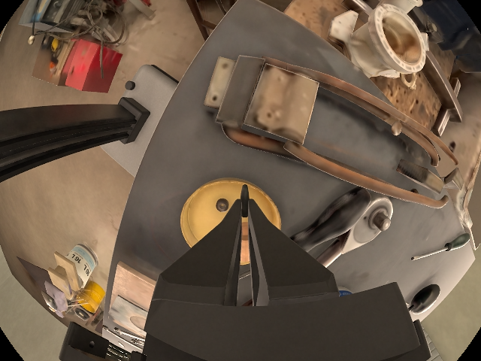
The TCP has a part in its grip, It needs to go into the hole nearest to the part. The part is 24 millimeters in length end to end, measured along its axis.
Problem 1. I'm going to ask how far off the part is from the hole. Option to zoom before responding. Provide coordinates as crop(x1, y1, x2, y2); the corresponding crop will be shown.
crop(180, 180, 290, 290)
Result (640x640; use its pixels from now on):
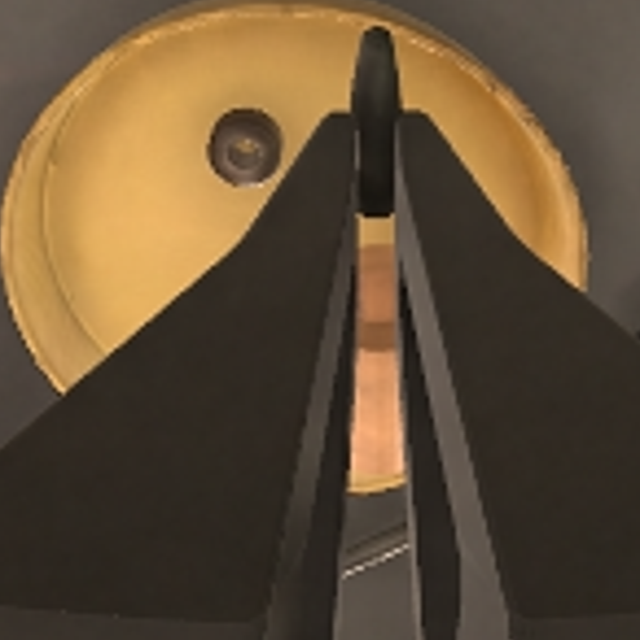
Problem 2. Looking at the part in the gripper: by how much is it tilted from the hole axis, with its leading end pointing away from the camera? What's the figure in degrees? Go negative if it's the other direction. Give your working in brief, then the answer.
Leading end at (375, 205)
20 mm back along its center line: (375, 64)
If it were straight, that would be at (373, 54)
The difference has a component of 9.4 px closer to the camera
At about 5.96 px/mm, that's 9.4 / 5.96 = 1.6 mm
Its back end leans asin(1.6 / 20) = 5° that way, so its leading end points farther from the camera
=> 5
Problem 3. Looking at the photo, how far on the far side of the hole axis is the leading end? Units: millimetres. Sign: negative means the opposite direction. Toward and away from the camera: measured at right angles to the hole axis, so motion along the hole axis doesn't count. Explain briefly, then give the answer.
Leading end at (375, 205), hole at (379, 295)
Gap along the axis ≈ 18.8 mm
Pushed straight in, it lands at (377, 319)
Its miss has a component of 23.9 px closer to the camera
Scale that way ≈ 6.09 px/mm
Offset = 23.9 / 6.09 = 3.9 mm
=> -3.9
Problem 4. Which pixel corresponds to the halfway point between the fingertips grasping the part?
(376, 154)
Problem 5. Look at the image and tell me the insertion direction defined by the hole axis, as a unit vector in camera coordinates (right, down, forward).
[0.02, 0.84, 0.54]
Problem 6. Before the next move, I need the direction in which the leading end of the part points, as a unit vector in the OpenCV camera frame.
[0.02, 0.80, 0.60]
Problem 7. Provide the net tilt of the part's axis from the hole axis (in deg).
5 deg
